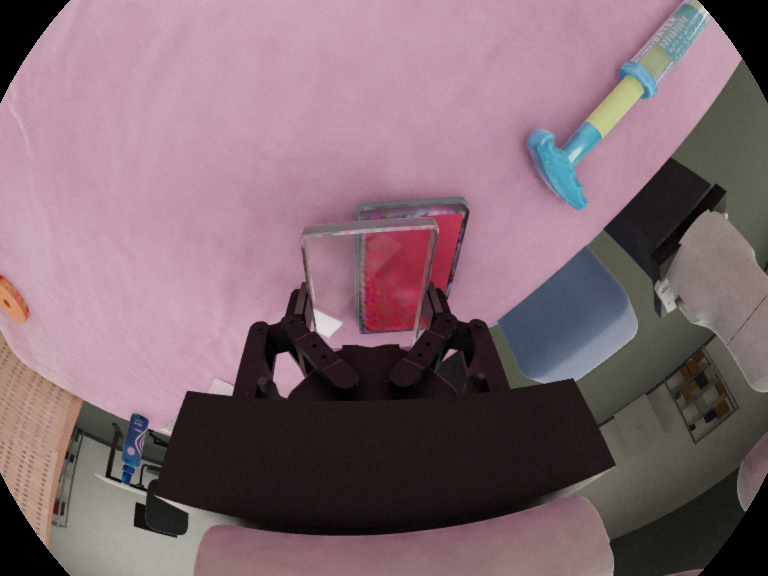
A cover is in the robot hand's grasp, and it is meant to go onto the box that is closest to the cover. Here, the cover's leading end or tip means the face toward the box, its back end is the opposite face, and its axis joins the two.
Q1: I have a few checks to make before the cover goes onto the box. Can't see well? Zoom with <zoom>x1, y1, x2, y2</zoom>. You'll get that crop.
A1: <zoom>160, 100, 560, 500</zoom>
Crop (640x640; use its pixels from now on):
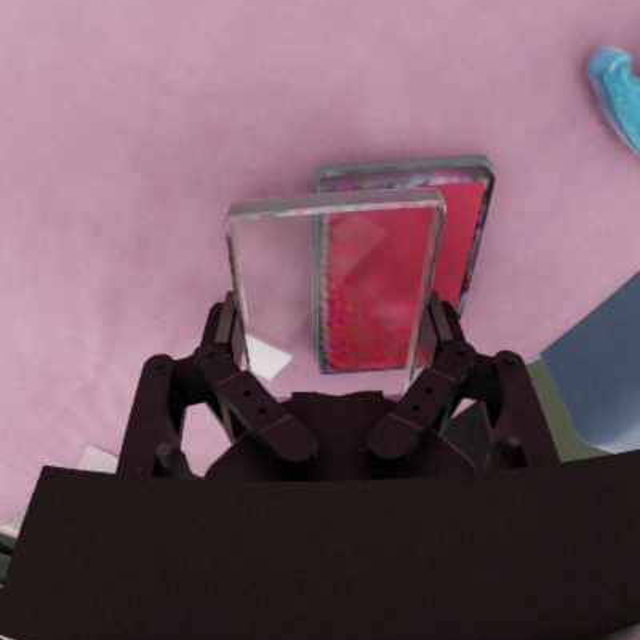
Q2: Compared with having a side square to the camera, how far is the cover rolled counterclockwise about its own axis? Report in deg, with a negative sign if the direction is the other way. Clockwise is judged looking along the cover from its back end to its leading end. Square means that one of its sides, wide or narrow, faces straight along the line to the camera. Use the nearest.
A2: -2
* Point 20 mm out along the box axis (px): [404, 320]
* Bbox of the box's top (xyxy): [315, 178, 496, 376]
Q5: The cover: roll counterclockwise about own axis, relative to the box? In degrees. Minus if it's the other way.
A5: 0
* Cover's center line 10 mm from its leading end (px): [331, 330]
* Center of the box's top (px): [395, 291]
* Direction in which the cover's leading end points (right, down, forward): [-0.07, -0.68, 0.73]
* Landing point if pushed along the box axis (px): [328, 290]
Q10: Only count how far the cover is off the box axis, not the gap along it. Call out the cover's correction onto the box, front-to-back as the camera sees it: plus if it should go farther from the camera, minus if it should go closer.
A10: +9 mm
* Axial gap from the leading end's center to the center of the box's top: 16 mm
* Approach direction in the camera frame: [-0.13, -0.68, 0.72]
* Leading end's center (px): [330, 314]
